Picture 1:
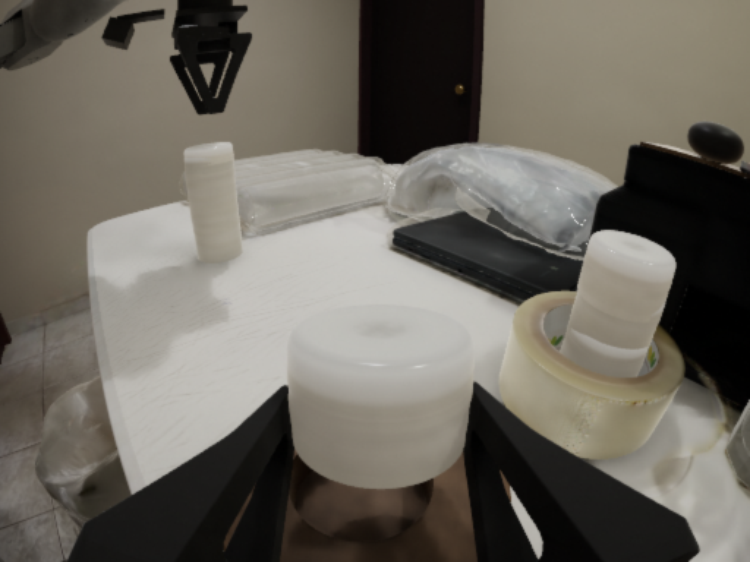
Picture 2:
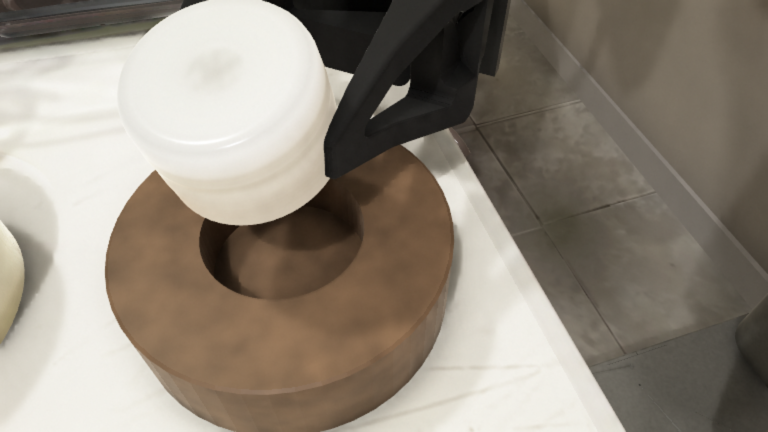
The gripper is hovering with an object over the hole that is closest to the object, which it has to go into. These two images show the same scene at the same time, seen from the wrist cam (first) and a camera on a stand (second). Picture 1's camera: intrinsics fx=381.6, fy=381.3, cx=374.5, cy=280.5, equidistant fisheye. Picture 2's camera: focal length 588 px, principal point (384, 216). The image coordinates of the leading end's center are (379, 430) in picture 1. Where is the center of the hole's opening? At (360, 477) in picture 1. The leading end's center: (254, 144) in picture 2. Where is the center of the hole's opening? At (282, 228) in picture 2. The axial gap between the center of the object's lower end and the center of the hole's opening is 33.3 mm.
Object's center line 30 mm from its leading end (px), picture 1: (380, 342)
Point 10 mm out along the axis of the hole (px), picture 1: (360, 463)
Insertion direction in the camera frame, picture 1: [-0.02, 0.89, 0.45]
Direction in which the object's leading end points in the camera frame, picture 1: [-0.01, 0.98, 0.22]
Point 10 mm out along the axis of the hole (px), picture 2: (278, 209)
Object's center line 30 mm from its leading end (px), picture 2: (219, 80)
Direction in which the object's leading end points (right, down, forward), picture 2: [0.10, 0.44, 0.89]
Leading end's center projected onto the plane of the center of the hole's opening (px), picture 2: (272, 215)
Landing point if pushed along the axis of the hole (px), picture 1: (377, 486)
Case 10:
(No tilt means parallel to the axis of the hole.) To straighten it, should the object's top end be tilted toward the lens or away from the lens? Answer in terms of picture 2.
Away from the lens, 11.3 degrees.
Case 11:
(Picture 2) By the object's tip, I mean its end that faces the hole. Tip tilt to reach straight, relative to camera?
11.3° toward the camera.
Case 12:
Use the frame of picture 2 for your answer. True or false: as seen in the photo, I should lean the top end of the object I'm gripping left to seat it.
False
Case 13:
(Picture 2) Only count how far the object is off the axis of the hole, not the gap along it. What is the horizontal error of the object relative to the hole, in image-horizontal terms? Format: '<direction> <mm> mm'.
left 2 mm
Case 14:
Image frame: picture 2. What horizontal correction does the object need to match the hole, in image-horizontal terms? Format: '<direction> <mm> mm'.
right 2 mm
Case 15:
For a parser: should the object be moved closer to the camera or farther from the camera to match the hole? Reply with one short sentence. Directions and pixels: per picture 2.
It should be moved closer to the camera.
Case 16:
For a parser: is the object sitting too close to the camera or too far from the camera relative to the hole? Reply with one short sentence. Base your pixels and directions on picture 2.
It is too far from the camera.
